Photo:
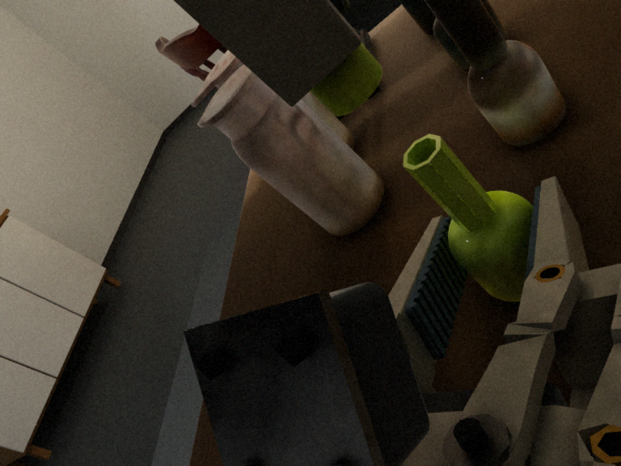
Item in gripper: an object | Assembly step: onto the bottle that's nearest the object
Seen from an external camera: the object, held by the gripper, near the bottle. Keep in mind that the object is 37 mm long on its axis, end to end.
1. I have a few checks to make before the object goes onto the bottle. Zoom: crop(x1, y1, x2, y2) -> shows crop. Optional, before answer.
crop(310, 40, 480, 210)
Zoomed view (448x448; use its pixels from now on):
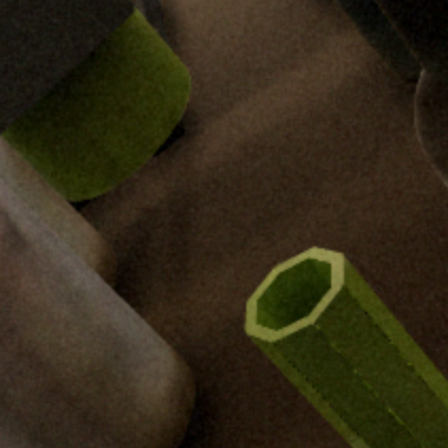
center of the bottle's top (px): [292, 293]
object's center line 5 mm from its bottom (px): [92, 101]
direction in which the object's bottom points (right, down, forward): [0.69, 0.54, 0.49]
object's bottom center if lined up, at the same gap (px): [139, 123]
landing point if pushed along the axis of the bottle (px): [279, 306]
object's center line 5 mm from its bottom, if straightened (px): [93, 101]
